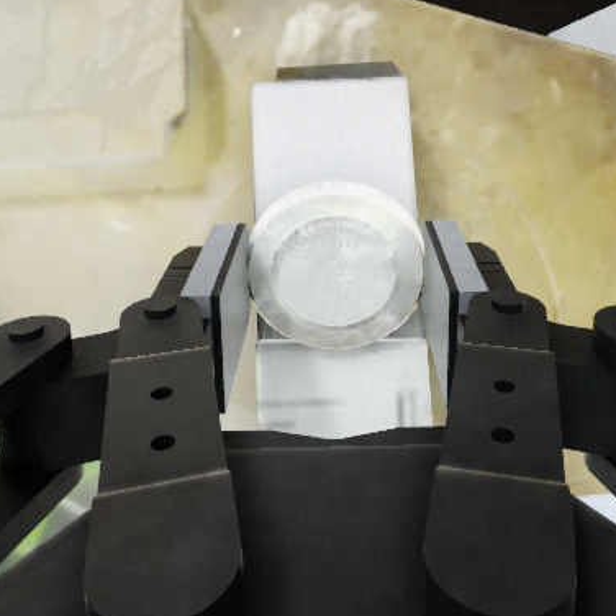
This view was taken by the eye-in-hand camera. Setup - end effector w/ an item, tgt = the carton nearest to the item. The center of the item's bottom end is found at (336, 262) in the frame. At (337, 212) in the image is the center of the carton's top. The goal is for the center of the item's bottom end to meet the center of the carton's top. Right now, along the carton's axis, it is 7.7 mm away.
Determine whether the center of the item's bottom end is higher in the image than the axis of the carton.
No

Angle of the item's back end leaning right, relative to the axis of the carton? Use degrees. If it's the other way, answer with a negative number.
-1.8

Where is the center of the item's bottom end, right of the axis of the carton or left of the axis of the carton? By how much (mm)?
0.4 mm left

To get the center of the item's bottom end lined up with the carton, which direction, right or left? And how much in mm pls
0.4 mm right

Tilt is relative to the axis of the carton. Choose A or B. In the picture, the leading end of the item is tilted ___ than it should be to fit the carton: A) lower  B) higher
B

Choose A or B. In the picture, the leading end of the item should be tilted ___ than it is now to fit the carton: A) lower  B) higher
A

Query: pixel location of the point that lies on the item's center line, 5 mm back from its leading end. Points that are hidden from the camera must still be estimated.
(336, 273)

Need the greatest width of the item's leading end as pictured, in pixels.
180

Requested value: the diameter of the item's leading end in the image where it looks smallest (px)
158

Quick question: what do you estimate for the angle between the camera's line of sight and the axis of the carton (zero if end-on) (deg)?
5.7

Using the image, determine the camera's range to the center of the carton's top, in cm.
16.9 cm

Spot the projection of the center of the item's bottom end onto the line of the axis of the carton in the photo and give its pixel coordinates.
(338, 216)

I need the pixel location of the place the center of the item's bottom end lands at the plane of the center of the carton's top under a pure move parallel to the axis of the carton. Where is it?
(335, 256)
